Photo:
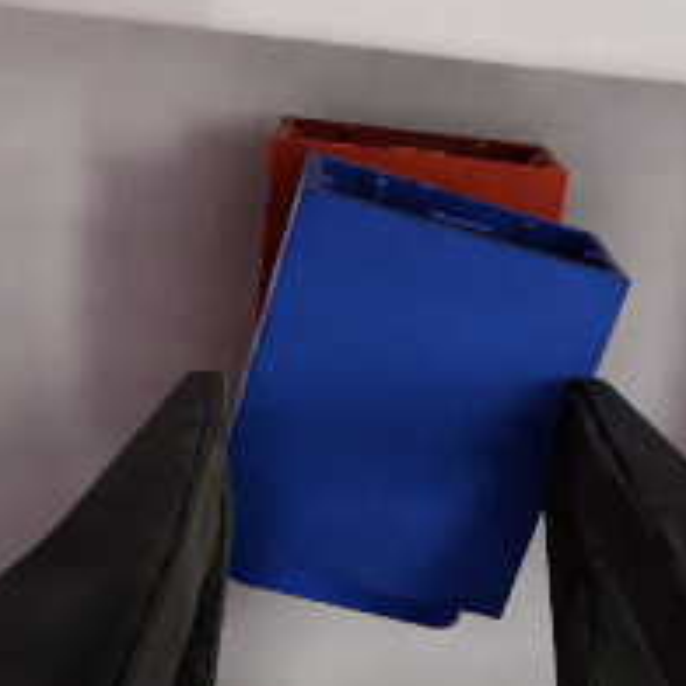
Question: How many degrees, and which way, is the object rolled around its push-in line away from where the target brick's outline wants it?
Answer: 10° clockwise.
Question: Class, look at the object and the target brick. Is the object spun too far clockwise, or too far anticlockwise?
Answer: clockwise
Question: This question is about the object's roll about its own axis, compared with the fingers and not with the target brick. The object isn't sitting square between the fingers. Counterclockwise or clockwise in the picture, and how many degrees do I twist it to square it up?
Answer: Counterclockwise, 15°
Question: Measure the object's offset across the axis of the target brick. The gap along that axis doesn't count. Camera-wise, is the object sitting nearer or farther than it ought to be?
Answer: farther
